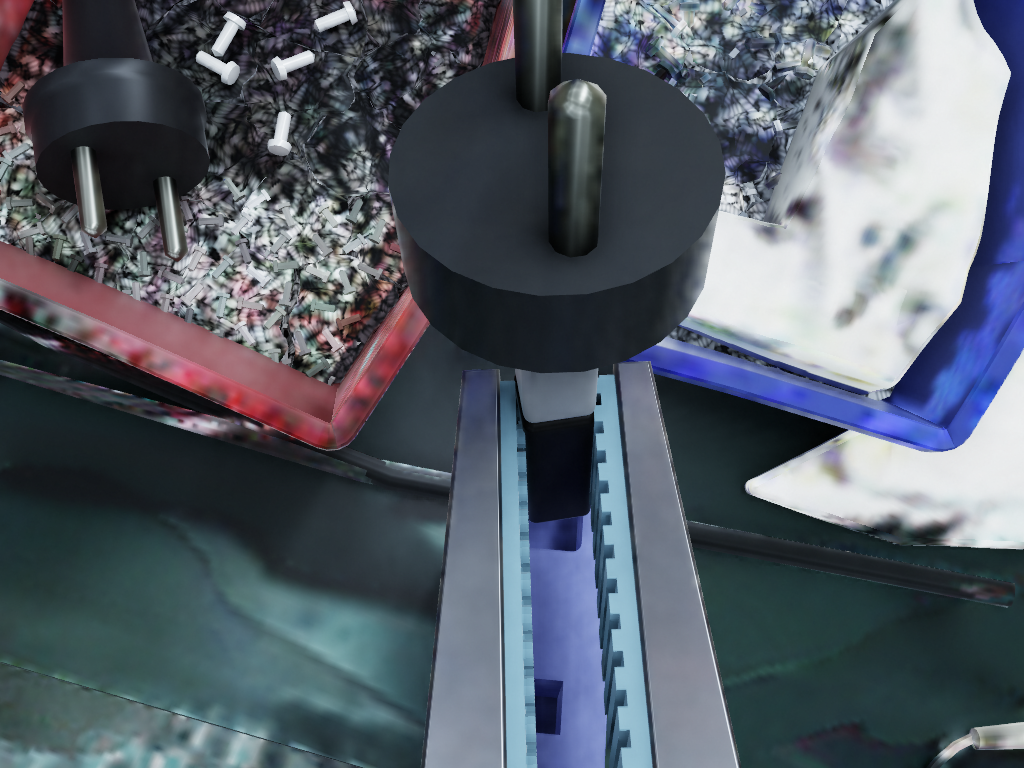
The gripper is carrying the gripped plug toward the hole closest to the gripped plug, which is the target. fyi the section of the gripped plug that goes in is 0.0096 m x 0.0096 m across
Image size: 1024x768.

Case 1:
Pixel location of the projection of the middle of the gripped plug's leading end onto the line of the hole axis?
[556, 475]
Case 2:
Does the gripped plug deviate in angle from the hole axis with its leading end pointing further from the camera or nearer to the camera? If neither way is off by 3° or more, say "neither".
Nearer
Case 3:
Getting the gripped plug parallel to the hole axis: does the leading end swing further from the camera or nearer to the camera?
Further
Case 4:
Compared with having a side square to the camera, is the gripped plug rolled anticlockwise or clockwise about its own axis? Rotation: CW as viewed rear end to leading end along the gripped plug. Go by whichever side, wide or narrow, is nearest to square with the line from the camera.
Anticlockwise
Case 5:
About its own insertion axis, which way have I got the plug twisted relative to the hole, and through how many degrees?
Counterclockwise, through 13.4 degrees.
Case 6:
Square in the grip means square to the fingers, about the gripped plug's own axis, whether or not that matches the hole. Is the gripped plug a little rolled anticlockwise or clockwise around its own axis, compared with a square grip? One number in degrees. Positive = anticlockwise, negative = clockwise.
7.3
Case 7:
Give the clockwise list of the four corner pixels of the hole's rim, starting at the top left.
[517, 482], [584, 488], [581, 552], [512, 546]
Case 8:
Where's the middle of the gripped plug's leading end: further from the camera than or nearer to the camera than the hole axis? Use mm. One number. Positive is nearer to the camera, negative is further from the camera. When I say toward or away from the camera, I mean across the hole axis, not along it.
3.0
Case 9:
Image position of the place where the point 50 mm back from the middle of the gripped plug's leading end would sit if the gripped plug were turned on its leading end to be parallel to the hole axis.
[588, 317]
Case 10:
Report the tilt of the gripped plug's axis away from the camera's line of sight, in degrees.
27.3°
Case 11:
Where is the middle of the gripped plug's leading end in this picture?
[554, 493]
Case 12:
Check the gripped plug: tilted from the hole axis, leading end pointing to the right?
Yes
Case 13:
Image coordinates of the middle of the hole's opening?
[549, 516]
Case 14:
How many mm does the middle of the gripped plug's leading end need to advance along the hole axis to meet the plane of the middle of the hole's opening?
17.4 mm
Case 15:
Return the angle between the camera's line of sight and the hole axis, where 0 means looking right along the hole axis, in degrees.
21.3°
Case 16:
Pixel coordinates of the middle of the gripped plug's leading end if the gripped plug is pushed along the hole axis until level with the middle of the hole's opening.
[547, 533]
